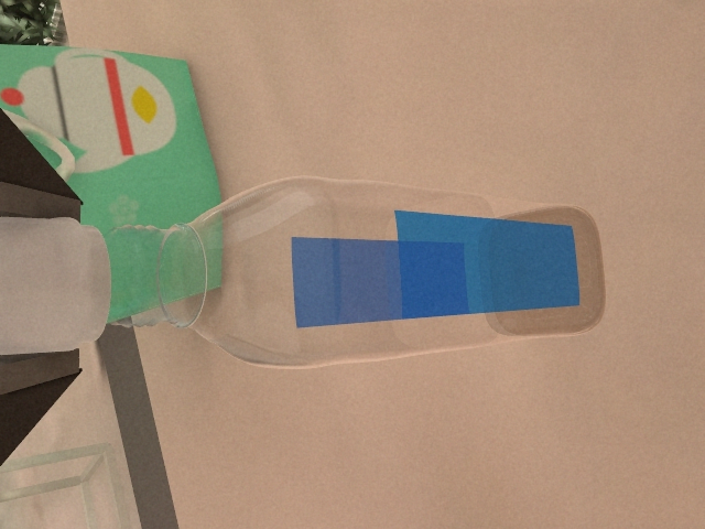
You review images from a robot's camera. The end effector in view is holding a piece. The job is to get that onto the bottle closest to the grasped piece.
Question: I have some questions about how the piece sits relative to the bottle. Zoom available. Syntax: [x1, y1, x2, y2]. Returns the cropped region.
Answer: [0, 140, 250, 390]
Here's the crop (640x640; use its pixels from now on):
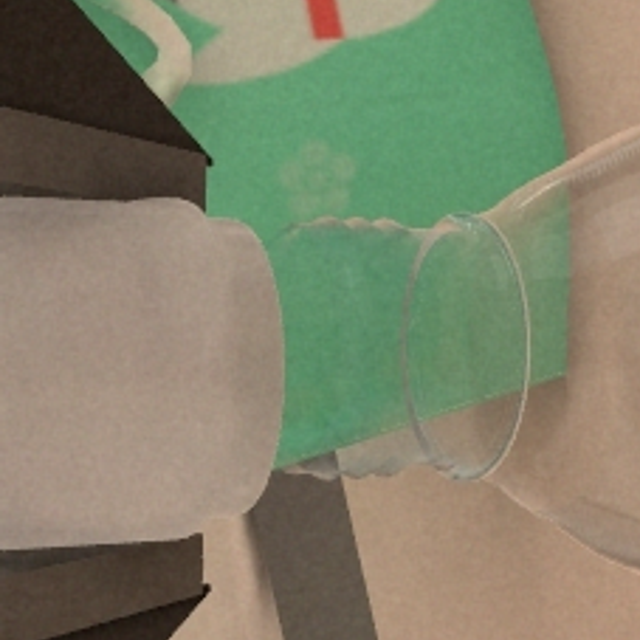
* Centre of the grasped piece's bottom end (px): (234, 367)
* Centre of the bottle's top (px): (310, 348)
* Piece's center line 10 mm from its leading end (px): (123, 369)
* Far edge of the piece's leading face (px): (189, 367)
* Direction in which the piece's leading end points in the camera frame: [0.76, 0.00, 0.65]
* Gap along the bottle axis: 8 mm
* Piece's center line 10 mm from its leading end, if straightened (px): (123, 369)
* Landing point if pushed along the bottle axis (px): (312, 366)
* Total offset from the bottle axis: 2 mm
